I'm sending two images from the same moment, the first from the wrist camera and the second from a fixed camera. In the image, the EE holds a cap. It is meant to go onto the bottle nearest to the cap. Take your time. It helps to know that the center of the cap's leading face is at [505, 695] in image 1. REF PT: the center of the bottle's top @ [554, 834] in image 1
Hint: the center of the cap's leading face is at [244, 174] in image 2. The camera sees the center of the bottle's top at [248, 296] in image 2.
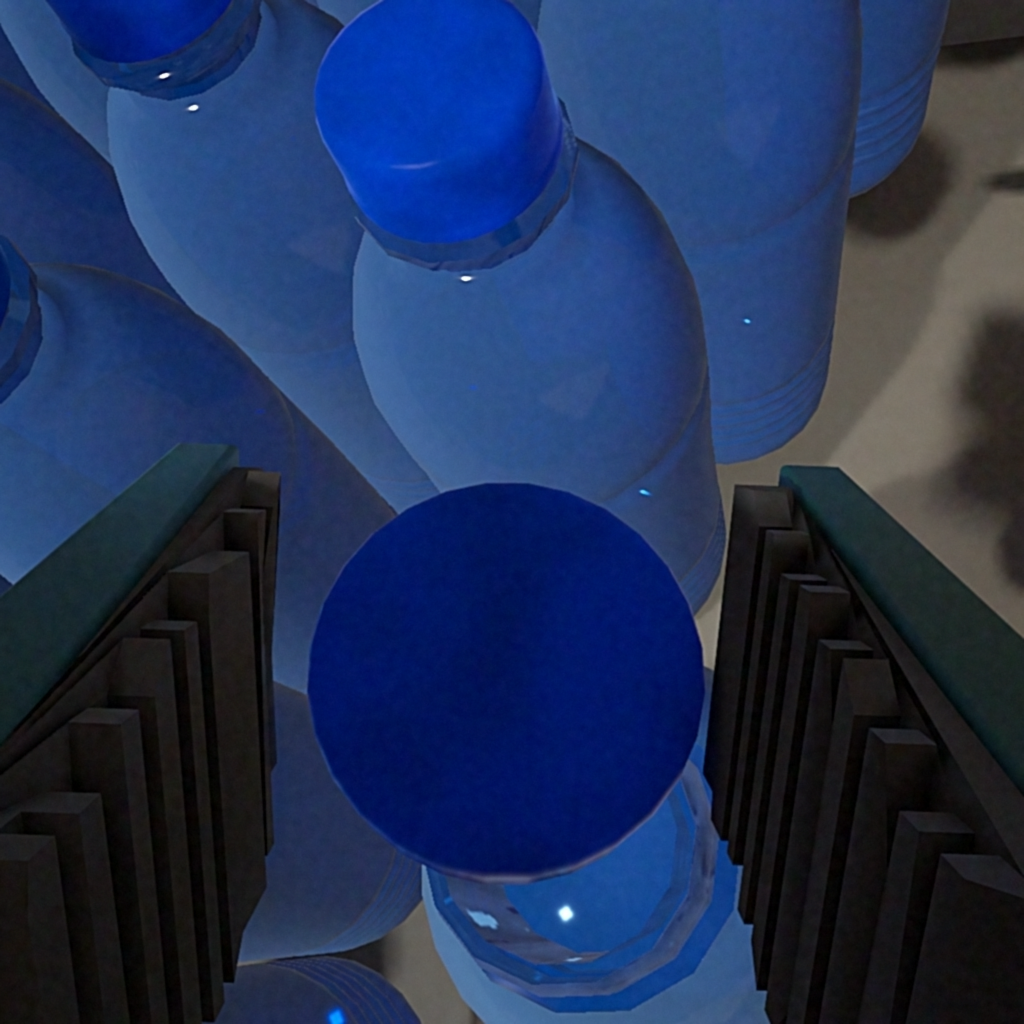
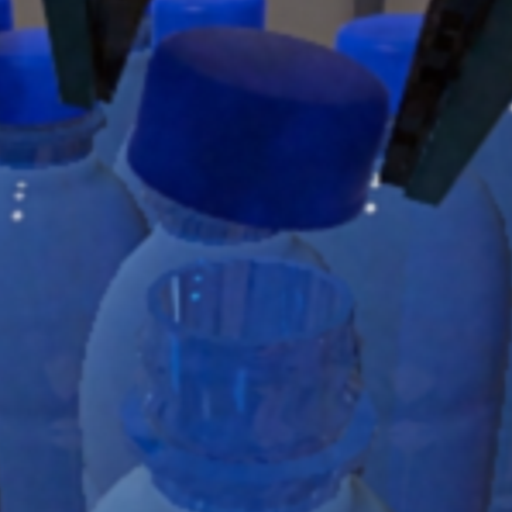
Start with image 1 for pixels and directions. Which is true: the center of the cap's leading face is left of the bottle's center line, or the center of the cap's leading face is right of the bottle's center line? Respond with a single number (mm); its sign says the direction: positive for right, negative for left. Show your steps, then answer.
Leading end at [505, 695], bottle at [554, 834]
Gap along the axis ≈ 11.3 mm
Pushed straight on, it lands at [531, 717]
Its miss has a component of 21.8 px left
Scale that way ≈ 11.07 px/mm
Offset = 21.8 / 11.07 = 2.0 mm
Answer: -2.0

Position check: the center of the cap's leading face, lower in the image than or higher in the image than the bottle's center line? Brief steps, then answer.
Leading end at [505, 695], bottle at [554, 834]
Gap along the axis ≈ 11.3 mm
Pushed straight on, it lands at [531, 717]
Its miss has a component of 117.9 px up in the image
Scale that way ≈ 11.5 px/mm
Offset = 117.9 / 11.5 = 10.3 mm
Answer: higher

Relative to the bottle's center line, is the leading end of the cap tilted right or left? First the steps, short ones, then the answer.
Leading end at [505, 695]
10 mm back along its center line: [506, 673]
If it were straight, that would be at [475, 672]
The difference has a component of 29.9 px right
At about 13.42 px/mm, that's 29.9 / 13.42 = 2.2 mm
Its back end leans asin(2.2 / 10) = 13° that way, so its leading end points left
Answer: left
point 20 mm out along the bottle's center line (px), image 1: [505, 818]
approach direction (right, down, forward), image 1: [0.21, 0.33, 0.92]
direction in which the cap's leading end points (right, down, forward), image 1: [-0.01, 0.32, 0.95]
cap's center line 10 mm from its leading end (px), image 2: [265, 96]
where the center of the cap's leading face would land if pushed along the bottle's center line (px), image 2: [242, 260]
